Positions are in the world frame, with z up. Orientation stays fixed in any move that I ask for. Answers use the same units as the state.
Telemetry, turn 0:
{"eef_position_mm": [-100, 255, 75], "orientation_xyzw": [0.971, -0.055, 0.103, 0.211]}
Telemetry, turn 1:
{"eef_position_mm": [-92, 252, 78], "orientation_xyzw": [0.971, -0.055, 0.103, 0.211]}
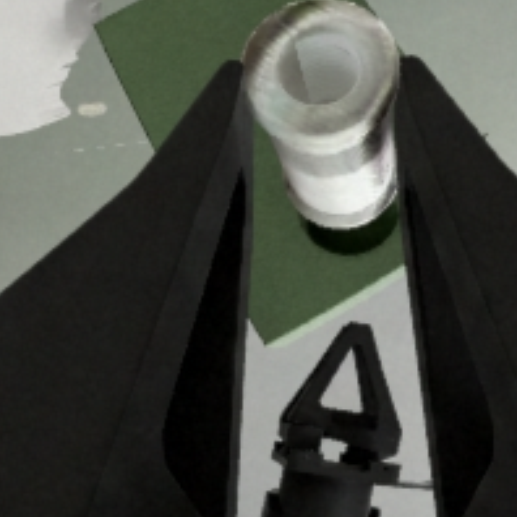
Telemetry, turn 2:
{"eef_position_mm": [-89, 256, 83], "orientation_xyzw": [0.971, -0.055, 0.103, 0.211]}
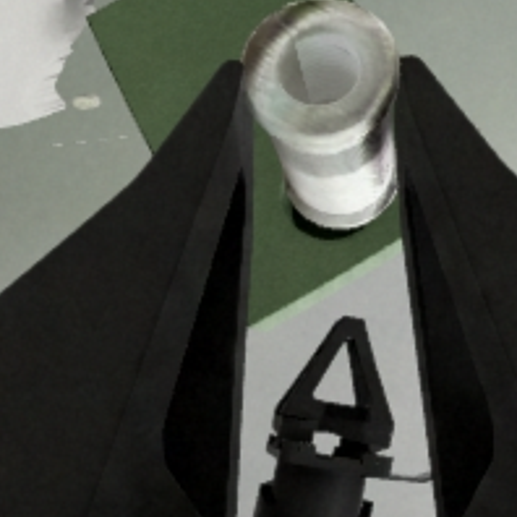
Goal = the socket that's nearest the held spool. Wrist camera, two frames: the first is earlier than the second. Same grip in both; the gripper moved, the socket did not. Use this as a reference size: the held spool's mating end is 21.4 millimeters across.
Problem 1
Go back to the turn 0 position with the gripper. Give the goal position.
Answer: [-100, 255, 75]
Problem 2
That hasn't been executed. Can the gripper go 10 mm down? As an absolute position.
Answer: [-89, 256, 73]
